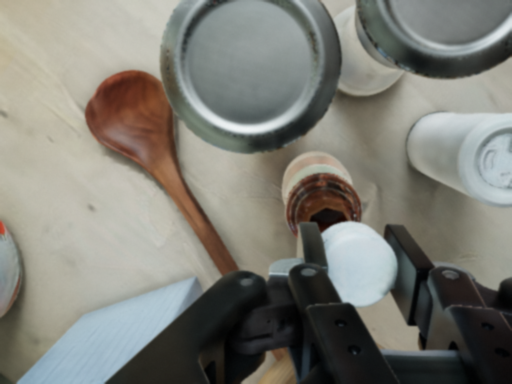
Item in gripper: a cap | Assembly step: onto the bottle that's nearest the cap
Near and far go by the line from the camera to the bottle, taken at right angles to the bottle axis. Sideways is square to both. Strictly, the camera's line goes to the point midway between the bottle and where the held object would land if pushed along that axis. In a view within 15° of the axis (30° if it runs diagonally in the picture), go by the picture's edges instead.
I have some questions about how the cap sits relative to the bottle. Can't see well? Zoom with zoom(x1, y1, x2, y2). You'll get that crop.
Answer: zoom(250, 170, 410, 330)
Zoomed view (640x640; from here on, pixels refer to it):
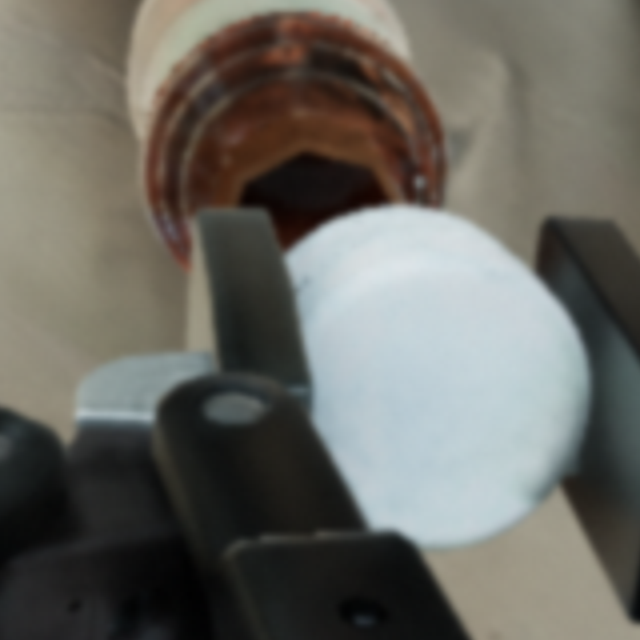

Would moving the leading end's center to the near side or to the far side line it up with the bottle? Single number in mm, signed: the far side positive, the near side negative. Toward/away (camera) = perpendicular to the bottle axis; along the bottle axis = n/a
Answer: -3.1

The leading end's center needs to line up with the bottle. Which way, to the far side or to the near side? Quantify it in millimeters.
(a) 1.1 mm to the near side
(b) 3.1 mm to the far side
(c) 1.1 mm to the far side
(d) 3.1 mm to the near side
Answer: d

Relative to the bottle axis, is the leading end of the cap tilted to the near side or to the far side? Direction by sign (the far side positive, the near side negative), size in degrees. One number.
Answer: 2

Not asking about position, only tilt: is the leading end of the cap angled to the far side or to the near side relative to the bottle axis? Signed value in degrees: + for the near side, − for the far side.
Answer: -2

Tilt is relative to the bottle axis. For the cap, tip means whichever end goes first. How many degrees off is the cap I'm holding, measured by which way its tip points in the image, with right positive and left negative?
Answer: -5°

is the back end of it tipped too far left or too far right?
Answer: right

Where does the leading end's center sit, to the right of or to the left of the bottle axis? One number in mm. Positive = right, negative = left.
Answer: 4.1

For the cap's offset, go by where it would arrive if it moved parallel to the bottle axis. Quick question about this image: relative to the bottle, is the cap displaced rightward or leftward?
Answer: It's displaced rightward.
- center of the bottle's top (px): (314, 236)
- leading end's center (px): (394, 349)
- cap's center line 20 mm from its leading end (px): (439, 411)
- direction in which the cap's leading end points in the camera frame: [0.01, -0.12, 0.99]
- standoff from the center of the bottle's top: 35.9 mm
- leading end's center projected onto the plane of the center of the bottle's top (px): (355, 249)
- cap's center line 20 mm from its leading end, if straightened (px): (422, 425)
